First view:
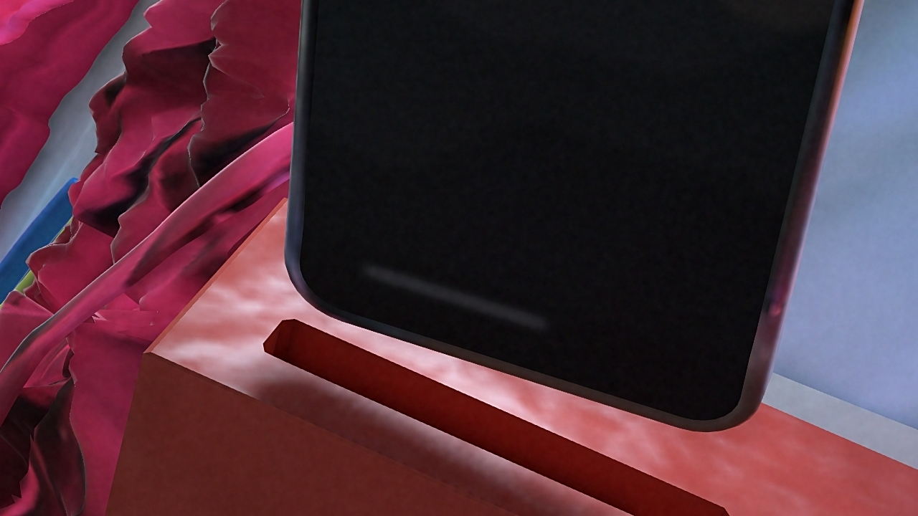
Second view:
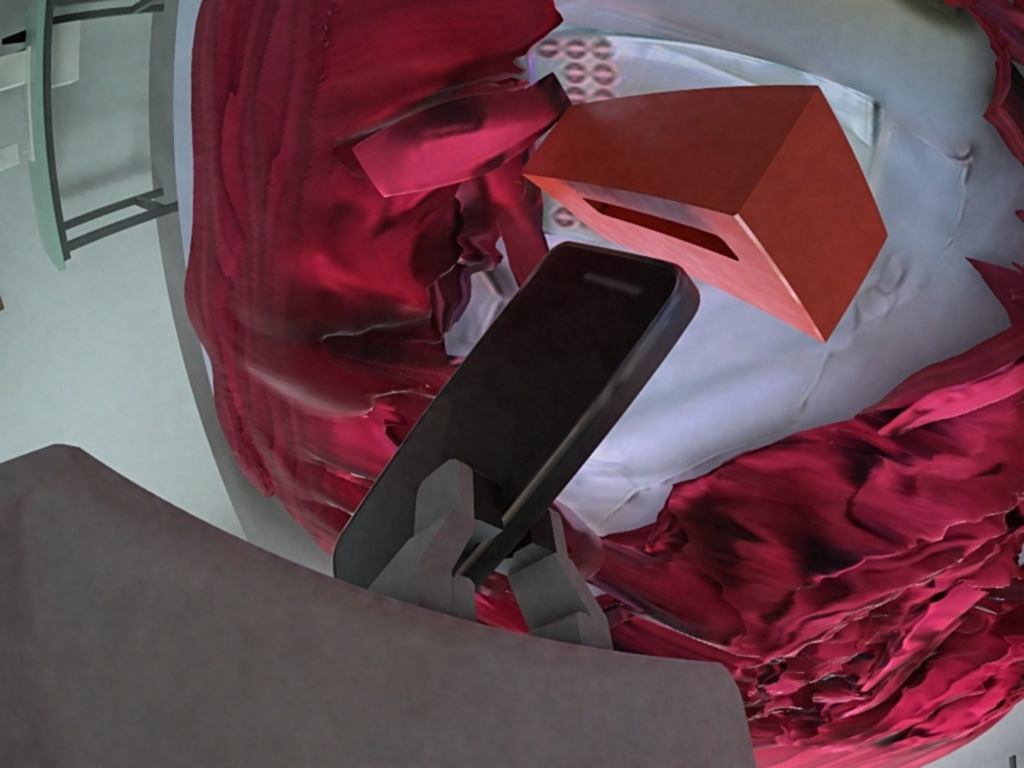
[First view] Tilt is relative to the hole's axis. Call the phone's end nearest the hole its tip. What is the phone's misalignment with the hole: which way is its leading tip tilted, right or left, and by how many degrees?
Right, 8 degrees
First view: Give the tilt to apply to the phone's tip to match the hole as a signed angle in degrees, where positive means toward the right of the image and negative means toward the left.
-8°
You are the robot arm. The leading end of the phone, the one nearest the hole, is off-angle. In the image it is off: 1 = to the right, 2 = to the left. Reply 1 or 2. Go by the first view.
1
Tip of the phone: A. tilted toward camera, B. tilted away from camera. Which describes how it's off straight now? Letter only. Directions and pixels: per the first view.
B
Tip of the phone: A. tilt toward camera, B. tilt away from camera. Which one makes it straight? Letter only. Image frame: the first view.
A
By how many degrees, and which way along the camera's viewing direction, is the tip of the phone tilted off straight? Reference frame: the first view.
5° away from the camera
